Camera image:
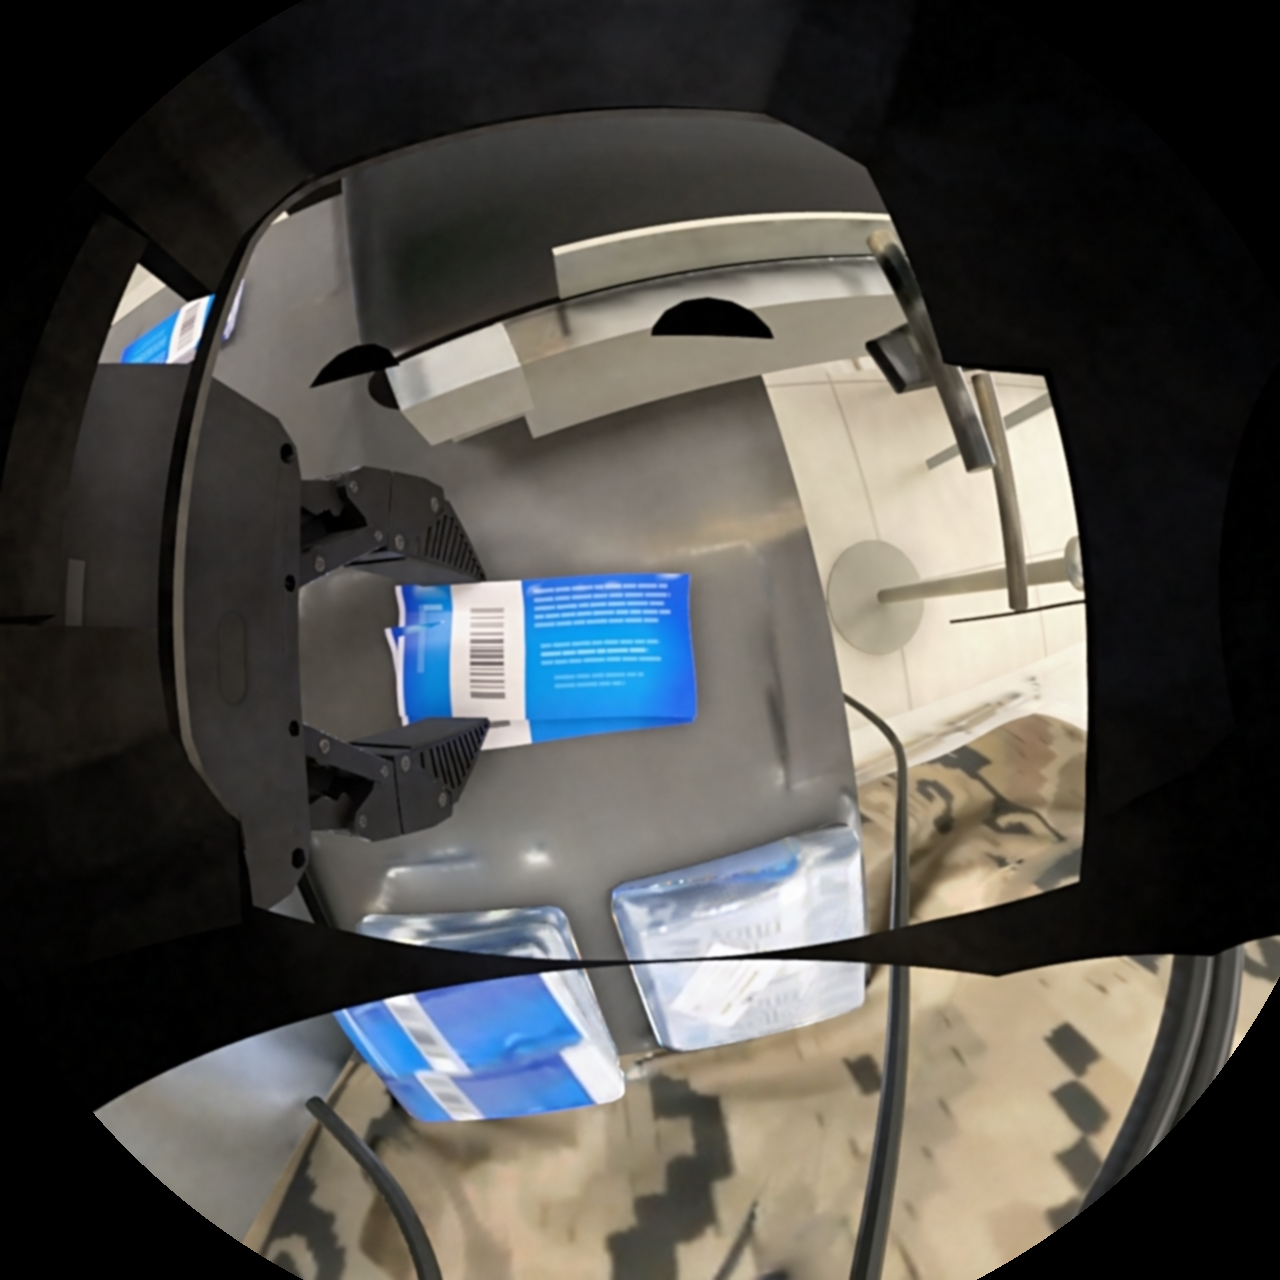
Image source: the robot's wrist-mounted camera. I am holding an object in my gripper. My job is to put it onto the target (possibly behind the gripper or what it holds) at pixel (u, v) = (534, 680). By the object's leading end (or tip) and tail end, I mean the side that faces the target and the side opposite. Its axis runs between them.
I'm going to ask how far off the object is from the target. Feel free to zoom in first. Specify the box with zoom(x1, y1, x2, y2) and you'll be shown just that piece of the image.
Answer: zoom(290, 430, 770, 910)
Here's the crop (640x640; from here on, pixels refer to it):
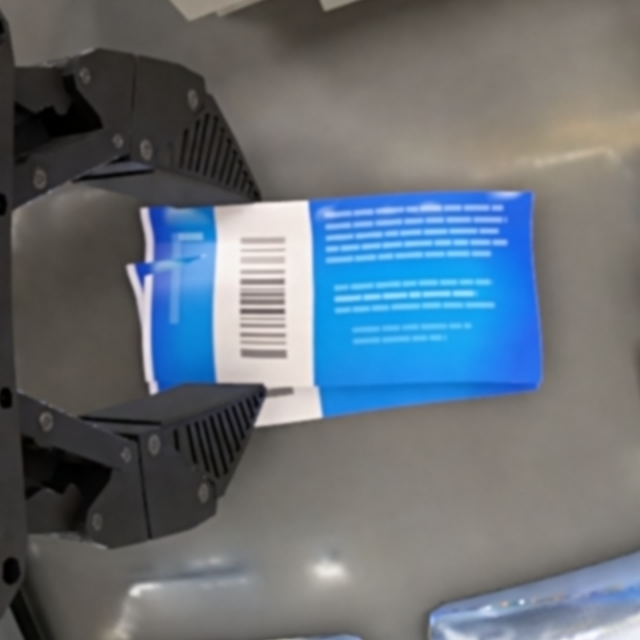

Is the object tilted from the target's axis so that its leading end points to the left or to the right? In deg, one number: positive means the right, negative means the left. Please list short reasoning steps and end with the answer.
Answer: Leading end at (327, 304)
10 mm back along its center line: (319, 305)
If it were straight, that would be at (321, 305)
The difference has a component of 2.7 px to the left
At about 3.41 px/mm, that's 2.7 / 3.41 = 0.8 mm
Its tail end leans asin(0.8 / 10) = 5° that way, so its leading end points to the right
Answer: 5

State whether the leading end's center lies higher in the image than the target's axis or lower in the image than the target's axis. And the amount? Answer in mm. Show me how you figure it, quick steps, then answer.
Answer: Leading end at (327, 304), target at (326, 333)
Gap along the axis ≈ 4.3 mm
Pushed straight on, it lands at (329, 303)
Its miss has a component of 30.1 px toward the top of the picture
Scale that way ≈ 3.23 px/mm
Offset = 30.1 / 3.23 = 9.3 mm
Answer: higher, 9.3 mm

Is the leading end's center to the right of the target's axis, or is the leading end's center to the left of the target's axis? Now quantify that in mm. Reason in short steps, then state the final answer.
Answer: Leading end at (327, 304), target at (326, 333)
Gap along the axis ≈ 4.3 mm
Pushed straight on, it lands at (329, 303)
Its miss has a component of 3.1 px to the right
Scale that way ≈ 3.18 px/mm
Offset = 3.1 / 3.18 = 1.0 mm
Answer: right, 1.0 mm
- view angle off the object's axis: 14 deg
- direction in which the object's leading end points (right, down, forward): [0.03, 0.00, 1.00]
